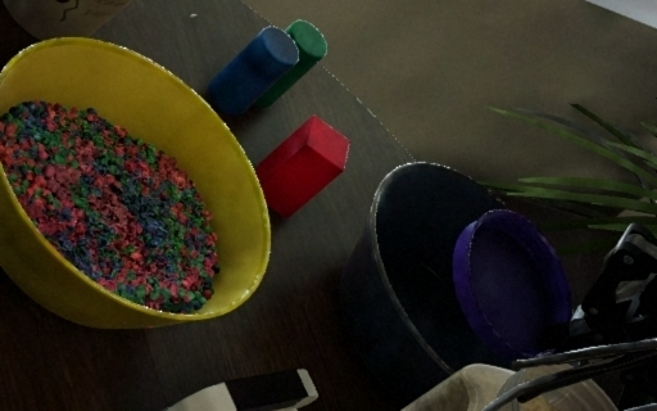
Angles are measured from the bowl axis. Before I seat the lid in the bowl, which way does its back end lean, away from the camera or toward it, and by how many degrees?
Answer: Toward the camera, by 4.8 degrees.

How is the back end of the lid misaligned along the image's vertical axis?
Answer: Tilted down

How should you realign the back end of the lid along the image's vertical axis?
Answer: Tilt it up

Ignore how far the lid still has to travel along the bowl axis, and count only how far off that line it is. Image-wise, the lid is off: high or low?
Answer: Low

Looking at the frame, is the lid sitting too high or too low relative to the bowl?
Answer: Too low
